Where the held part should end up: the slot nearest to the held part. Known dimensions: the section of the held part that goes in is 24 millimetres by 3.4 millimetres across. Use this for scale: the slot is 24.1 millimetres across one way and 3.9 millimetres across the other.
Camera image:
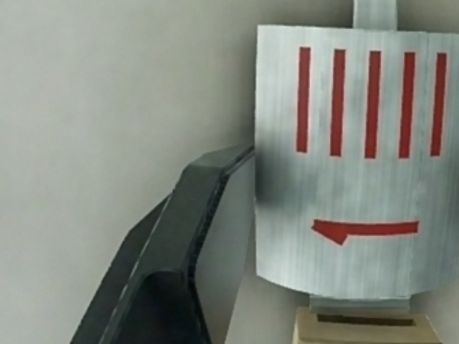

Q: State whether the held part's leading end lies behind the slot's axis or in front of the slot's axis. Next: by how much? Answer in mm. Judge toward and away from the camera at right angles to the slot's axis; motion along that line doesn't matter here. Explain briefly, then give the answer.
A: Leading end at (358, 311), slot at (367, 321)
Gap along the axis ≈ 2.2 mm
Pushed straight in, it lands at (357, 319)
Its miss has a component of 0.4 px away from the viewer
Scale that way ≈ 1.84 px/mm
Offset = 0.4 / 1.84 = 0.2 mm
Final answer: behind, 0.2 mm

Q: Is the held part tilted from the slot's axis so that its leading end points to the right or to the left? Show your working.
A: Leading end at (358, 311)
50 mm back along its center line: (370, 116)
If it were straight, that would be at (391, 114)
The difference has a component of 19.8 px to the left
At about 4.52 px/mm, that's 19.8 / 4.52 = 4.4 mm
Its tail end leans asin(4.4 / 50) = 5° that way, so its leading end points to the right
Final answer: right

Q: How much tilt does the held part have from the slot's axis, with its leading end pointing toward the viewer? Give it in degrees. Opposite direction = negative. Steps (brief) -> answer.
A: If it were straight, the held part would be seen about 62° from end-on
It's seen about 55° from end-on
Its tail end leans 62 - 55 = 7° toward the viewer, so its leading end points away from the viewer
Final answer: -7

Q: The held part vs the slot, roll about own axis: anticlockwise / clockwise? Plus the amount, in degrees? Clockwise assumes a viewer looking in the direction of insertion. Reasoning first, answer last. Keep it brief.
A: Across its leading end, its midline runs from (309, 310) to (407, 311)
Matched to the slot, that would run from (309, 312) to (406, 309)
So it's rolled about 4° clockwise
Final answer: clockwise, 4°

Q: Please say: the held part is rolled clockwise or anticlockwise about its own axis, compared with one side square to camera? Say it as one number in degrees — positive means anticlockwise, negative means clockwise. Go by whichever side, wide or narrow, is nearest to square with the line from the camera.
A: +5

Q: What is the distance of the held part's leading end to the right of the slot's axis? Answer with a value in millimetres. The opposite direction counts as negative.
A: -2.4

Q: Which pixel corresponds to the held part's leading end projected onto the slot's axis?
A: (368, 313)
